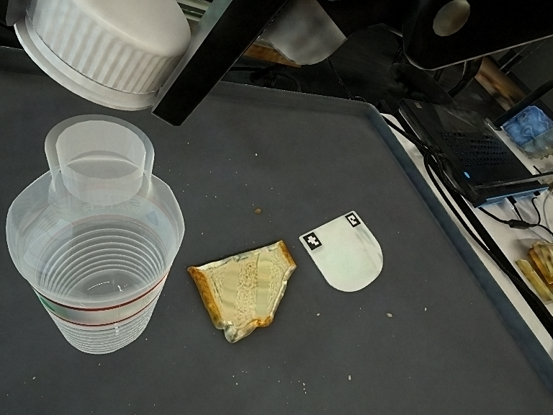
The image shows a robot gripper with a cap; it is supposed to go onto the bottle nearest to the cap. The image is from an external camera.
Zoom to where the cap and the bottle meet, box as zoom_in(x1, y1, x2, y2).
zoom_in(0, 0, 280, 280)
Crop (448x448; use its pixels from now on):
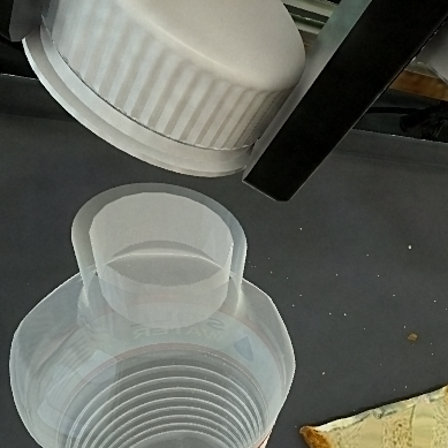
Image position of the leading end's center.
[159, 91]
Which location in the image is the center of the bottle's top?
[166, 237]
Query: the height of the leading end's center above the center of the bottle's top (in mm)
28.8
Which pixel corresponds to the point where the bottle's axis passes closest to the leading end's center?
[161, 91]
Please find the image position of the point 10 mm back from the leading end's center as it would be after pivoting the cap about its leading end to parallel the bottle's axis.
[156, 13]
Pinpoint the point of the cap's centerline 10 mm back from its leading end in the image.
[187, 31]
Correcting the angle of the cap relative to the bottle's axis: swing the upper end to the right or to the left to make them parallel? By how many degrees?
18° left
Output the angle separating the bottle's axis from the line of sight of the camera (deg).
41
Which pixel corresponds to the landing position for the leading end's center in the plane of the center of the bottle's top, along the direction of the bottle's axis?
[164, 237]
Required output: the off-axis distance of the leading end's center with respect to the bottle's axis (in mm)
0.3
